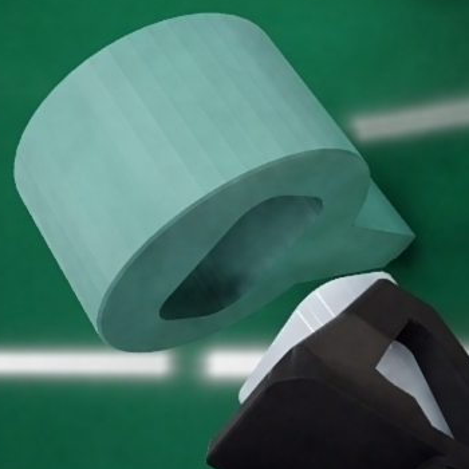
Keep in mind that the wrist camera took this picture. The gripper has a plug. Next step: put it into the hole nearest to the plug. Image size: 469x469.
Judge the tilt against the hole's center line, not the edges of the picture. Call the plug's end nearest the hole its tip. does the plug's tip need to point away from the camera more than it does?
no

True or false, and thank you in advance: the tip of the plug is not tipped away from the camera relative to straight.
False

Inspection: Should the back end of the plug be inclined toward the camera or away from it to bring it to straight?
The back end should be inclined 6° away from the camera.

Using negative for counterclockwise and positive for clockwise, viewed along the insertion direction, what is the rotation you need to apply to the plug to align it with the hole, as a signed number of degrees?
+11°

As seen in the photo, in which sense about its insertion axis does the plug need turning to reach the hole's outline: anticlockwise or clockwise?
clockwise

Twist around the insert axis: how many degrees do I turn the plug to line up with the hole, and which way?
11°, clockwise

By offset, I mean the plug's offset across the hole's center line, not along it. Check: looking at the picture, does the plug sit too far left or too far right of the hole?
Too far right

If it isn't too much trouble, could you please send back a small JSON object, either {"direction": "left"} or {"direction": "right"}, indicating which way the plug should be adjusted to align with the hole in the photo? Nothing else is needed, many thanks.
{"direction": "left"}
